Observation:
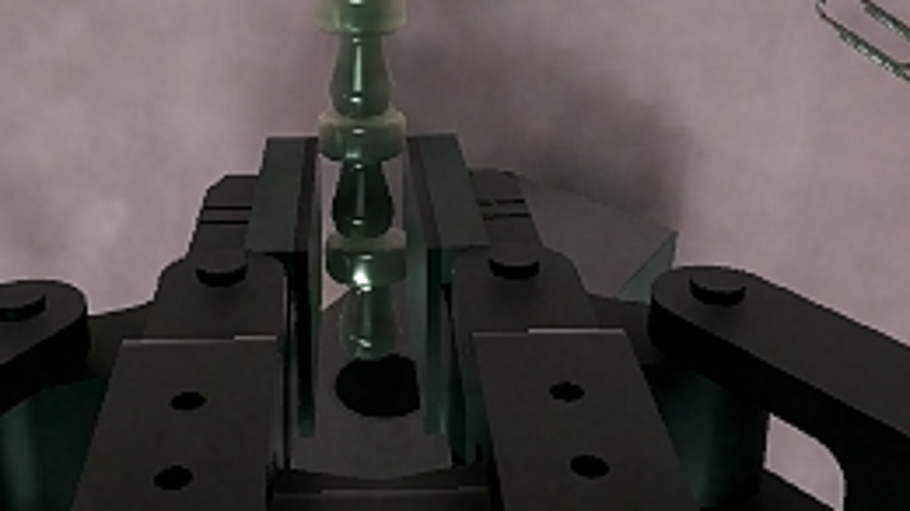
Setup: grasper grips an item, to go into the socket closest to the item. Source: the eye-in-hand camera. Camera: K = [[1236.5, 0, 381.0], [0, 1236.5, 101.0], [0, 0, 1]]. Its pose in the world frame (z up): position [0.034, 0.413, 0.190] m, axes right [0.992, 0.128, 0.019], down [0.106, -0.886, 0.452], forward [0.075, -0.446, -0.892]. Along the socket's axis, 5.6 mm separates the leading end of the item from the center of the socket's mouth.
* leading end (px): (369, 351)
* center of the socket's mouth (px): (383, 384)
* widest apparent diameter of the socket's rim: 99 px
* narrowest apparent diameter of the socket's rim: 65 px
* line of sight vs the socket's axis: 50°
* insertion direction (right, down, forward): [-0.01, 0.89, 0.45]
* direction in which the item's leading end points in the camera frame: [0.01, 0.97, 0.22]
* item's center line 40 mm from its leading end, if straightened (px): (371, 81)
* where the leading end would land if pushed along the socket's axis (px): (369, 384)

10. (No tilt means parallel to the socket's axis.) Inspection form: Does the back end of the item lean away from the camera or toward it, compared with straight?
The back end leans 14° away from the camera.

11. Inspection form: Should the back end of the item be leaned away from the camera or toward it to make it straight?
The back end should be leaned 14° toward the camera.

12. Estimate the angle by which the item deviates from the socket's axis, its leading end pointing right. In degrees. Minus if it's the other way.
1

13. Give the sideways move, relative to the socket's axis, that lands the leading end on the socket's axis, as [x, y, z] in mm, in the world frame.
[1.9, 0.2, 0.0]

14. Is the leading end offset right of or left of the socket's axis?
left

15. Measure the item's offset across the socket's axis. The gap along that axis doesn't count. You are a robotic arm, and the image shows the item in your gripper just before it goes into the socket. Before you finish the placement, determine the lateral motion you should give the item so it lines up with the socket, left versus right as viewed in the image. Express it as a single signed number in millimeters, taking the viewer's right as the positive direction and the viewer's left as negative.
+1.9 mm

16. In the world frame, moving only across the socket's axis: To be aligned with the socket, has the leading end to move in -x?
no

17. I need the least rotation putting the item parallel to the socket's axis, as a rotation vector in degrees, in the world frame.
[14, 2, -1]
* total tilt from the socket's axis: 14°
